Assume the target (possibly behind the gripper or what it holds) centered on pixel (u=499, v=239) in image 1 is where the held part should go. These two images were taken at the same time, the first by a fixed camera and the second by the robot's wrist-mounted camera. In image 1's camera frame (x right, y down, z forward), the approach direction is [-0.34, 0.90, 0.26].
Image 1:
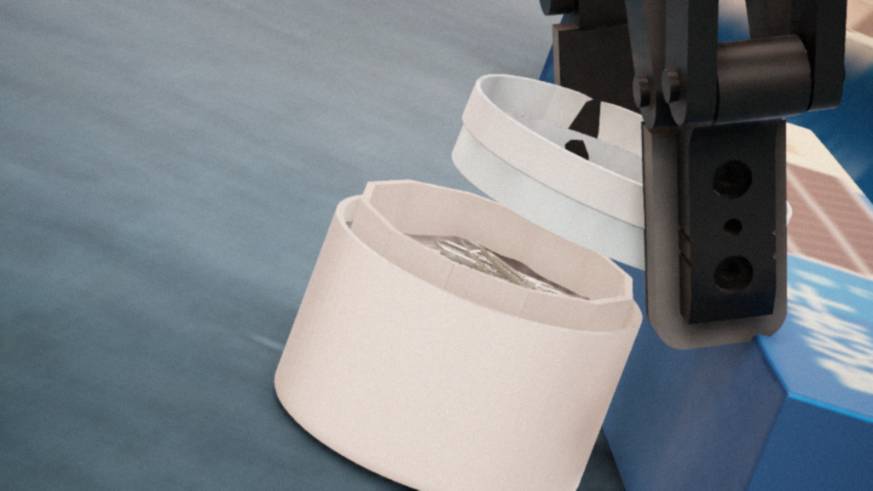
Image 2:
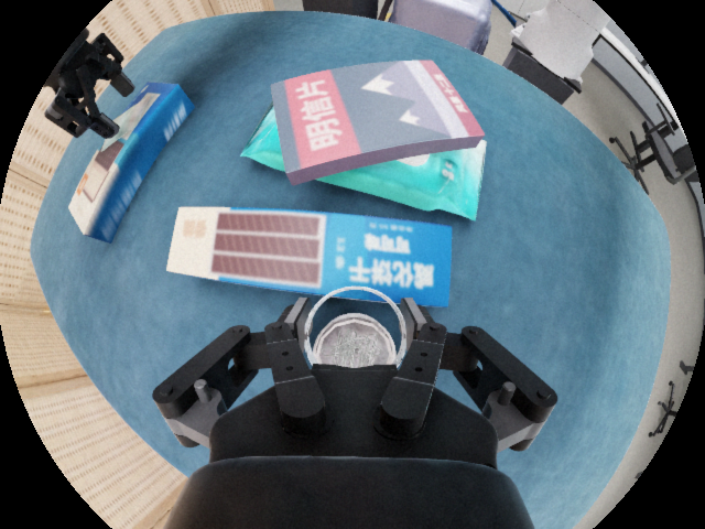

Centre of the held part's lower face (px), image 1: (604, 215)
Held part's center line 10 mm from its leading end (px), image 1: (627, 162)
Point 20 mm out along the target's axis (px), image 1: (539, 133)
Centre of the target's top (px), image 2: (354, 358)
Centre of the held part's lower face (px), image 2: (355, 336)
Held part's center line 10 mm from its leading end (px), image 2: (355, 337)
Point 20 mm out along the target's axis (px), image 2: (354, 365)
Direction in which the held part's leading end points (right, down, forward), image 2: [0.01, 0.19, 0.98]
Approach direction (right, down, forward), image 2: [0.00, 0.15, 0.99]
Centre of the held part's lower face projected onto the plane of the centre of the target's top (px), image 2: (355, 334)
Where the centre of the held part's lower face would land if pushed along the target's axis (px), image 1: (585, 265)

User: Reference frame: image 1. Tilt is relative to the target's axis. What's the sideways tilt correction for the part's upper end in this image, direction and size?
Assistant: Left, 2°

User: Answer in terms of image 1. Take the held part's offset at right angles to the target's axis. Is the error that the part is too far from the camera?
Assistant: Yes

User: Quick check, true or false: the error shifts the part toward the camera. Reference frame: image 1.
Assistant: False

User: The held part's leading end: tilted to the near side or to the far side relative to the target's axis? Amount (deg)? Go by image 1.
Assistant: Near side, 1°

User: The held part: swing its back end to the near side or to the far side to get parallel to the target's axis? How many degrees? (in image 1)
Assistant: Near side, 1°
